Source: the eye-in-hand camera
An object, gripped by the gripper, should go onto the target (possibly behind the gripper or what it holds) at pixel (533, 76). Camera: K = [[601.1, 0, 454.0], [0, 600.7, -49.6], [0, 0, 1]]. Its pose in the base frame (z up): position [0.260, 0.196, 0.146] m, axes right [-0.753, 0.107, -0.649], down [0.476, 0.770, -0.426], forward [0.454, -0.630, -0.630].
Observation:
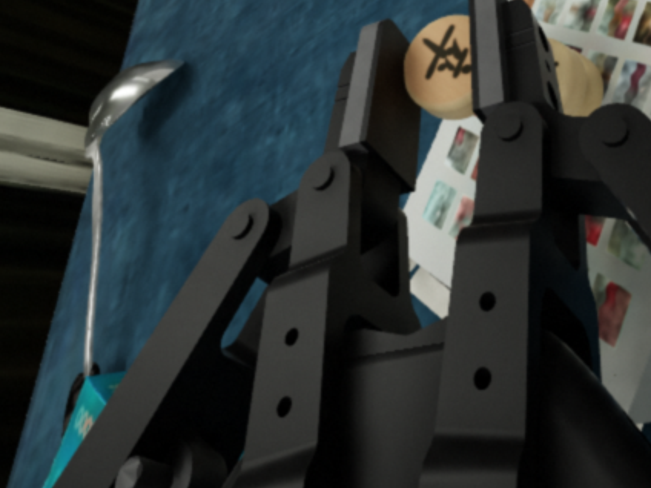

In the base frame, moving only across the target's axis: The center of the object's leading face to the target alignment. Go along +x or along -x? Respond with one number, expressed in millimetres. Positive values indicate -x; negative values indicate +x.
4

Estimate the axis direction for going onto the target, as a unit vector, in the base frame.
[0.00, 0.00, -1.00]

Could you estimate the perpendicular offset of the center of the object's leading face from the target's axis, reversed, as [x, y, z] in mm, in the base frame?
[-3.8, -7.1, 0.0]

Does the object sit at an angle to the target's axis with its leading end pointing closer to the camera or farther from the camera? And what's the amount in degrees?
Farther, 12 deg

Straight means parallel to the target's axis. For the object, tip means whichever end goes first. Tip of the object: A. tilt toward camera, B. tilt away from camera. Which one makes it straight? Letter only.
A

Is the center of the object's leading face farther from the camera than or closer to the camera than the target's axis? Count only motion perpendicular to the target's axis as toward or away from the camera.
Closer

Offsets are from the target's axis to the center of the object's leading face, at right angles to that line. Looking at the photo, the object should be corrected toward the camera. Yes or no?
No

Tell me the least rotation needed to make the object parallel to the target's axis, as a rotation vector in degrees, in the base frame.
[1, 16, 0]

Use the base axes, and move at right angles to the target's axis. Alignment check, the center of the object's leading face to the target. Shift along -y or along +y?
-y

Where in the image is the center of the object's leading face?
(461, 73)

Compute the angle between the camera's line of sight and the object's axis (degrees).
33 deg

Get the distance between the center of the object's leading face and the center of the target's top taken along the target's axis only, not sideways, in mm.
29 mm

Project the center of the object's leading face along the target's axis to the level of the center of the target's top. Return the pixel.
(527, 103)
